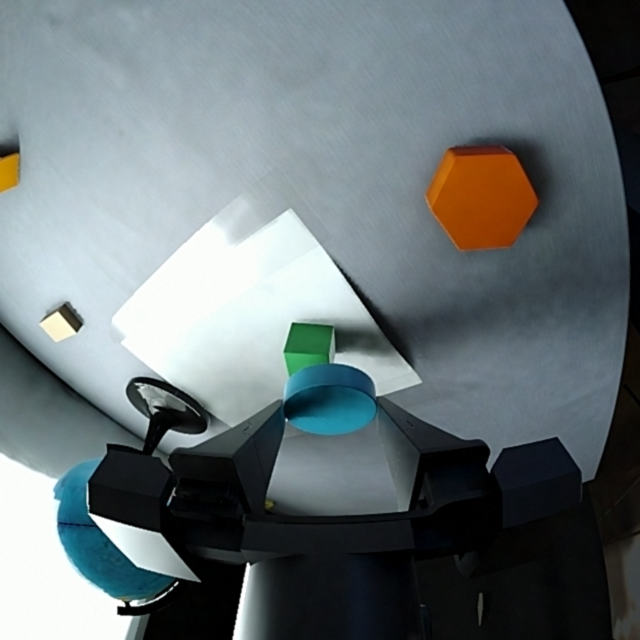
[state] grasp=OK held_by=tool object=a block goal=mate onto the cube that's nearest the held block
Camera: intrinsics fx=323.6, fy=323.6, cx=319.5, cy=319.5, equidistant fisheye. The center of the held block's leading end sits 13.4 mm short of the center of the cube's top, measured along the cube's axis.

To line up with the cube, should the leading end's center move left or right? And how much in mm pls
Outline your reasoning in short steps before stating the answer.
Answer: Leading end at x=330, y=391, cube at x=307, y=368
Gap along the axis ≈ 13.4 mm
Pushed straight on, it lands at x=332, y=373
Its miss has a component of 25.3 px right
Scale that way ≈ 1.68 px/mm
Offset = 25.3 / 1.68 = 15.1 mm
Answer: Left, 15.1 mm
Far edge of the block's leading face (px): x=324, y=415
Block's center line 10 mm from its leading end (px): x=330, y=406
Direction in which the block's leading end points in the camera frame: [0.02, -0.66, 0.75]
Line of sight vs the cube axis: 52°
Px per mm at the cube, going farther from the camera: 1.0
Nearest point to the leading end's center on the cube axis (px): x=303, y=386
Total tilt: 7°
